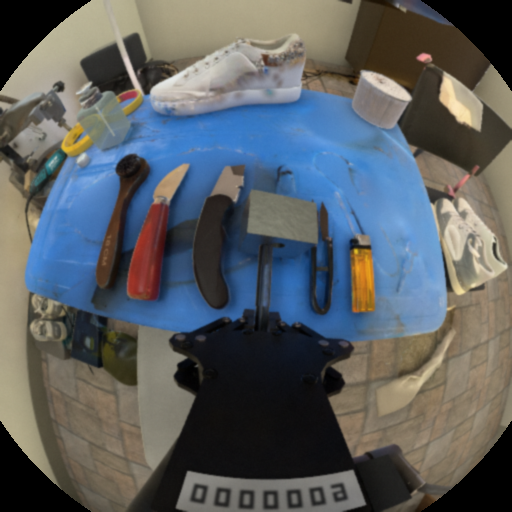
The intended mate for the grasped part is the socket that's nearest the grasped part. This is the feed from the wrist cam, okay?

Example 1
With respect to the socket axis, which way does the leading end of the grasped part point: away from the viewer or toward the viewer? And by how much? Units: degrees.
0°

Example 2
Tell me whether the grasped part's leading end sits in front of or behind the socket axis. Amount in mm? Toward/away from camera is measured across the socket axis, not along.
Unclear from this view: probably between 10.0 mm in front and 1.0 mm behind. I'd look again from closer, or from another side.
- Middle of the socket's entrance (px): (277,245)
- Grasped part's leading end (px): (266,245)
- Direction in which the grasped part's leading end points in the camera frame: [0.08, -0.96, 0.28]
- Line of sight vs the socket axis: 70°
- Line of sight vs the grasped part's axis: 71°
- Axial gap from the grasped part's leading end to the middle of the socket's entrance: 1.3 mm
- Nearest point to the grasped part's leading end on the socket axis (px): (277,247)
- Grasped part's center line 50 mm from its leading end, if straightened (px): (261,307)
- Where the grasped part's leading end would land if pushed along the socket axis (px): (266,243)
